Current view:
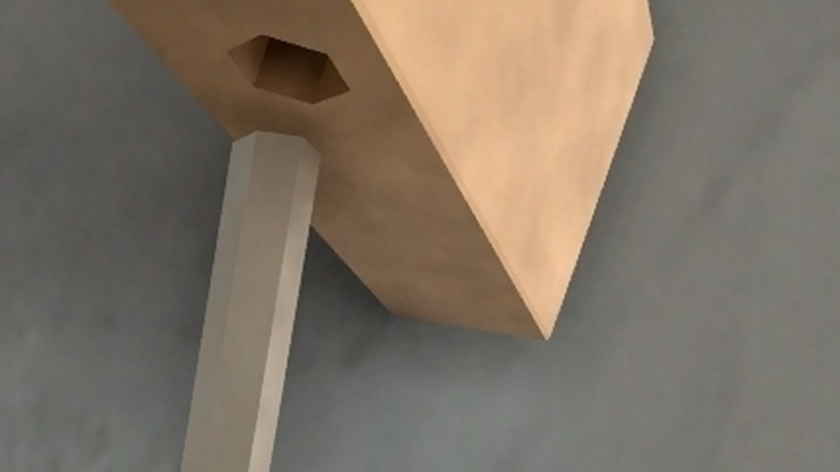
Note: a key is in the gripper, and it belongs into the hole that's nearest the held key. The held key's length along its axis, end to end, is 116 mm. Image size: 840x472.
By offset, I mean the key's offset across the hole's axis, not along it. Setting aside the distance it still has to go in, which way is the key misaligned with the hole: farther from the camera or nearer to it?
Farther

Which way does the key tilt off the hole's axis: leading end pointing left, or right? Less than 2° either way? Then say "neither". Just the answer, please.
Left

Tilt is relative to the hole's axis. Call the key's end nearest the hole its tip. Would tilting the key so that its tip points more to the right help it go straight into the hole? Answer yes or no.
yes

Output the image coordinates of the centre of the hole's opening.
(288, 71)

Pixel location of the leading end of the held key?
(276, 148)

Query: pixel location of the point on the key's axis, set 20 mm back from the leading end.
(237, 396)

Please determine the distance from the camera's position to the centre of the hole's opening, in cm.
8.4 cm

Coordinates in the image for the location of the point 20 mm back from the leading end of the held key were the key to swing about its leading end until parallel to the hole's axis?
(199, 387)

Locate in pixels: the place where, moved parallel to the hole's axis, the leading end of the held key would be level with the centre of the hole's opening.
(284, 125)
